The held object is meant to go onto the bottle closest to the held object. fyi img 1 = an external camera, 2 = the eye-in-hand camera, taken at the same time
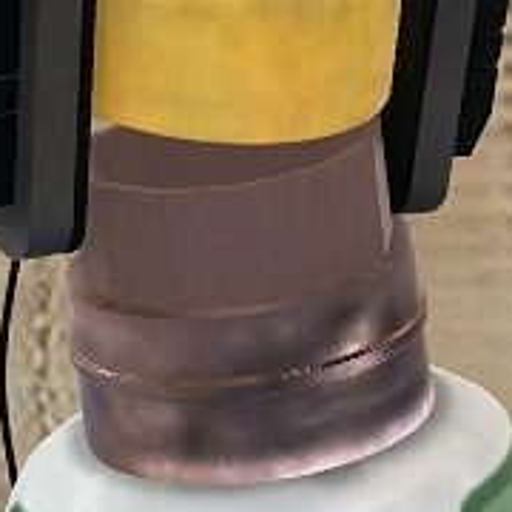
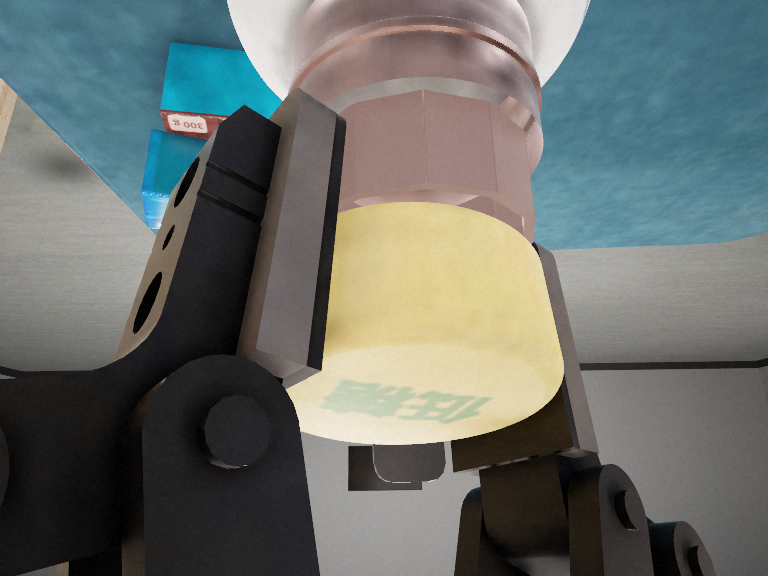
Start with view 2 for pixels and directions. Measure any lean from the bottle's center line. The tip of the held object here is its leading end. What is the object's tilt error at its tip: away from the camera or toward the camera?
The tip is off by 14.4° away from the camera.
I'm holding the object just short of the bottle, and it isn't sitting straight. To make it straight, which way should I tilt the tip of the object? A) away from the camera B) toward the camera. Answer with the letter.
B
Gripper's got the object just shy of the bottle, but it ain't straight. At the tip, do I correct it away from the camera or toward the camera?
Toward
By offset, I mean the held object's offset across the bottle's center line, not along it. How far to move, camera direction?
2 mm toward the camera.
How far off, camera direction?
2 mm too far from the camera.
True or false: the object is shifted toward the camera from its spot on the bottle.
False
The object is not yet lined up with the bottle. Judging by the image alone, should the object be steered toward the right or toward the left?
Toward the right
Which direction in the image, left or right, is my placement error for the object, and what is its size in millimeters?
Left, 3 mm
